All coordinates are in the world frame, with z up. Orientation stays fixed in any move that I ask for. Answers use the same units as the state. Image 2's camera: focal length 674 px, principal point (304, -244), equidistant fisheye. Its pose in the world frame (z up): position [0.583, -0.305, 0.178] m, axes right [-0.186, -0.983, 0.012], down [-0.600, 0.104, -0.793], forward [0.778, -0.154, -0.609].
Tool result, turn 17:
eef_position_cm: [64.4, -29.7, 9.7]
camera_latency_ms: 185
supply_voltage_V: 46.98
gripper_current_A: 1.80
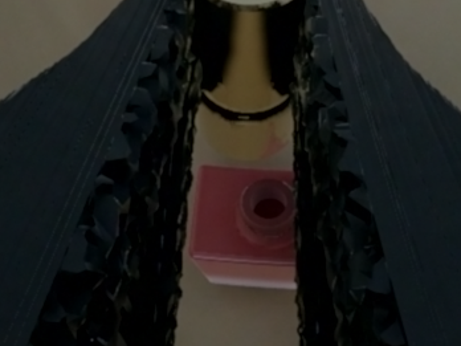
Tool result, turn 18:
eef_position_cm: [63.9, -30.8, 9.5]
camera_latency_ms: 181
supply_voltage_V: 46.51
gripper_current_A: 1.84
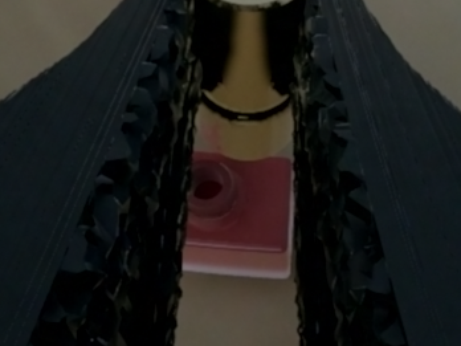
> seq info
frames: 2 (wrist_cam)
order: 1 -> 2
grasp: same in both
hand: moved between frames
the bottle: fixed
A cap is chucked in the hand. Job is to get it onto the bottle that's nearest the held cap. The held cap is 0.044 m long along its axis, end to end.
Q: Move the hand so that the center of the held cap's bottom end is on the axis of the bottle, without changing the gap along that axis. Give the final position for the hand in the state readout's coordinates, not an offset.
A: [63.3, -29.8, 9.5]
